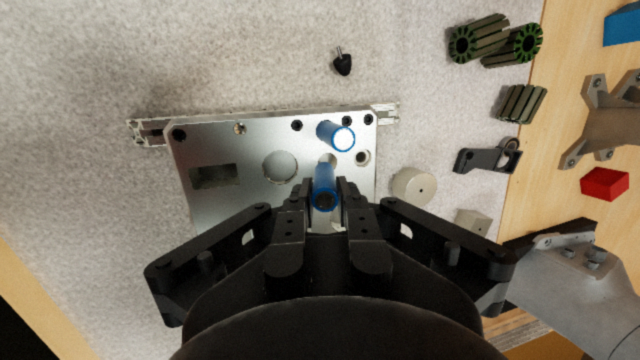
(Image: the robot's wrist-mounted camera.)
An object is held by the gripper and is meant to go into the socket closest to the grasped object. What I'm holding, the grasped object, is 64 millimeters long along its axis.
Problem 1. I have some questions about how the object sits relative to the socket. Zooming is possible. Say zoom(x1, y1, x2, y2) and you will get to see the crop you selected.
zoom(290, 140, 390, 240)
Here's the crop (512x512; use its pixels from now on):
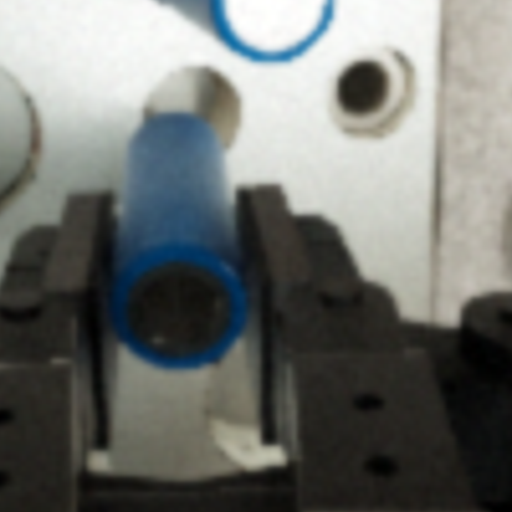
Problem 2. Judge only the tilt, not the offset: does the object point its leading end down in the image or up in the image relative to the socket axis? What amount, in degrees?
up, 1°
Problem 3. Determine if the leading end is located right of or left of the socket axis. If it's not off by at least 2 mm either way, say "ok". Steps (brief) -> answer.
Leading end at [175, 157], socket at [192, 117]
Gap along the axis ≈ 3.3 mm
Pushed straight in, it lands at [170, 152]
Its miss has a component of 21.8 px left
Scale that way ≈ 5.23 px/mm
Offset = 21.8 / 5.23 = 4.2 mm
Final answer: left
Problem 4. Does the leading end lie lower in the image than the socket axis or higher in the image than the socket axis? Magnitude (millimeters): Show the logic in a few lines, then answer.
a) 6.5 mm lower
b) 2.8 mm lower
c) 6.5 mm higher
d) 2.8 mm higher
Leading end at [175, 157], socket at [192, 117]
Gap along the axis ≈ 3.3 mm
Pushed straight in, it lands at [170, 152]
Its miss has a component of 33.9 px down in the image
Scale that way ≈ 5.2 px/mm
Offset = 33.9 / 5.2 = 6.5 mm
Final answer: a
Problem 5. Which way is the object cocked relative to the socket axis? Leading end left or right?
right
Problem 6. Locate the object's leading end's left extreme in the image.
[125, 157]
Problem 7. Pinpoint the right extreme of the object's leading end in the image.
[224, 158]
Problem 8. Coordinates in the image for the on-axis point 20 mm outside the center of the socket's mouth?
[224, 147]
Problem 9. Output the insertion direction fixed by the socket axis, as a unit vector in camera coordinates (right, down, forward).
[-0.23, -0.33, 0.92]
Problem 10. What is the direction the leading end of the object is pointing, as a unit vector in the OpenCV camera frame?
[0.01, -0.35, 0.94]
